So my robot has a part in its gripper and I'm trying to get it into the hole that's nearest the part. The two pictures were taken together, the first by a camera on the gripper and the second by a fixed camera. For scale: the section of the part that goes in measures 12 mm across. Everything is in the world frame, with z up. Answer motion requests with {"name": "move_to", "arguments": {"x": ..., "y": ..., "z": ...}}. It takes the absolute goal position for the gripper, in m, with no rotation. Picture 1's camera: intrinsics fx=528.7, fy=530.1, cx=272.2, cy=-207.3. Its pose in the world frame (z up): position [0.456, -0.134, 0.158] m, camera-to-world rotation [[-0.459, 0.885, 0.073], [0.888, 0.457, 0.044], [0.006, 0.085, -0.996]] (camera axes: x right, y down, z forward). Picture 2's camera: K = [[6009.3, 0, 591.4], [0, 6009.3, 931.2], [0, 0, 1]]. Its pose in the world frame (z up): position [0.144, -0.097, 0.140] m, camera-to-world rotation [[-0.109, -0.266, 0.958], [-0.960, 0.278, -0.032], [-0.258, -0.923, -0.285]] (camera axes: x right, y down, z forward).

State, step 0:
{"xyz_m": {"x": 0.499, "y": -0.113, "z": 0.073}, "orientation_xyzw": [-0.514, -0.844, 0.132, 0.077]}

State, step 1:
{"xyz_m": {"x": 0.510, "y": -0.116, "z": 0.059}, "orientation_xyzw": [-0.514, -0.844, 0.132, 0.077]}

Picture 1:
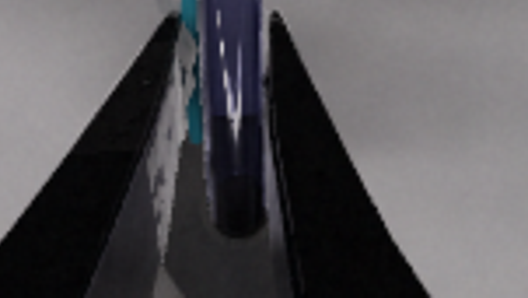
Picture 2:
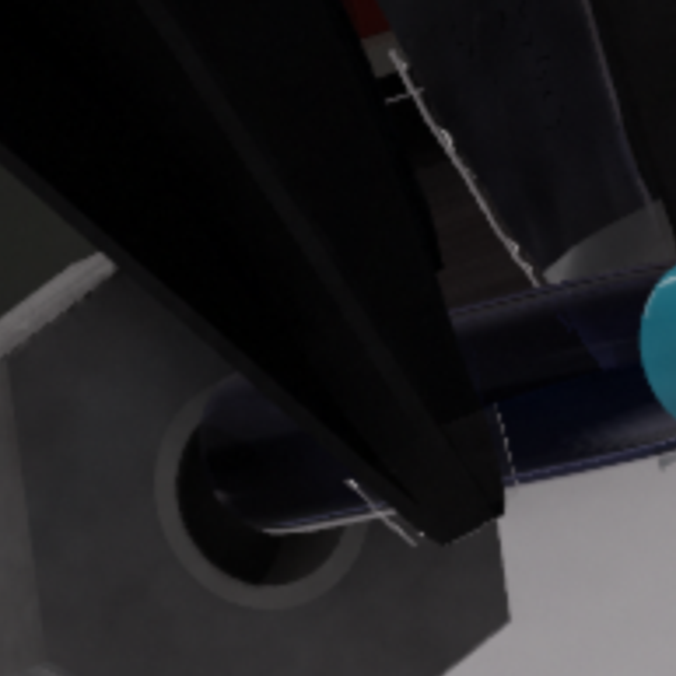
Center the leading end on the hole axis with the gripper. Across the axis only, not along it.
{"name": "move_to", "arguments": {"x": 0.509, "y": -0.116, "z": 0.056}}
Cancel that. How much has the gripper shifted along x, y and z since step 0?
{"x": 0.011, "y": -0.003, "z": -0.014}
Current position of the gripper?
{"x": 0.510, "y": -0.116, "z": 0.059}
